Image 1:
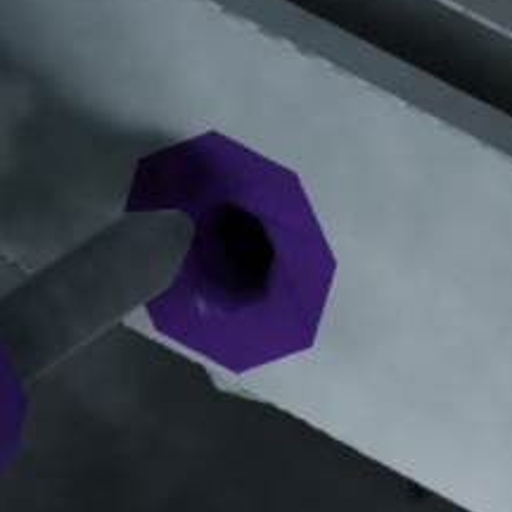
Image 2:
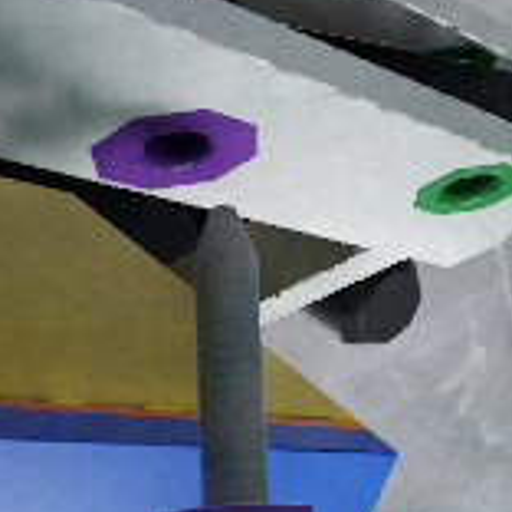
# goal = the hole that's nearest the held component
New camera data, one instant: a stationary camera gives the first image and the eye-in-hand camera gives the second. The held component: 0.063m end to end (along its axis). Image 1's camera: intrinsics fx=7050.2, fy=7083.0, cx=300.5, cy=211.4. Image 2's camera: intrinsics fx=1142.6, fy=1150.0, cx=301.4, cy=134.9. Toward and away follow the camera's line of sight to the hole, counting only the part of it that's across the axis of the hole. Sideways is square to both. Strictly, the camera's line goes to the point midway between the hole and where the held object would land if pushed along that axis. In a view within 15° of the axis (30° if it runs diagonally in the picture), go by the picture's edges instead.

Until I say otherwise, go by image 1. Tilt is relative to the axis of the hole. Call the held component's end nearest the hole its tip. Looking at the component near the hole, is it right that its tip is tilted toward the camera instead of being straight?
Yes

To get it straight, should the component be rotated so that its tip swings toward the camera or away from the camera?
Away from the camera

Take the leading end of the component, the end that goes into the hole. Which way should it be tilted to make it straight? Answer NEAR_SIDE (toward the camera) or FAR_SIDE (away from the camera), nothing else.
FAR_SIDE

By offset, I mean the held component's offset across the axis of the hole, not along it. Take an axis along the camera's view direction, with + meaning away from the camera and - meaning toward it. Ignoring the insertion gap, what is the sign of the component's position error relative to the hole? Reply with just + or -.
-

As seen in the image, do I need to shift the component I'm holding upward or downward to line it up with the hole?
downward

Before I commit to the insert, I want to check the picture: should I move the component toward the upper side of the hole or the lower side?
Move it toward the lower side in the picture.

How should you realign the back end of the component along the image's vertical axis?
Tilt it up

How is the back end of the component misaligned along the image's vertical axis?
Tilted down
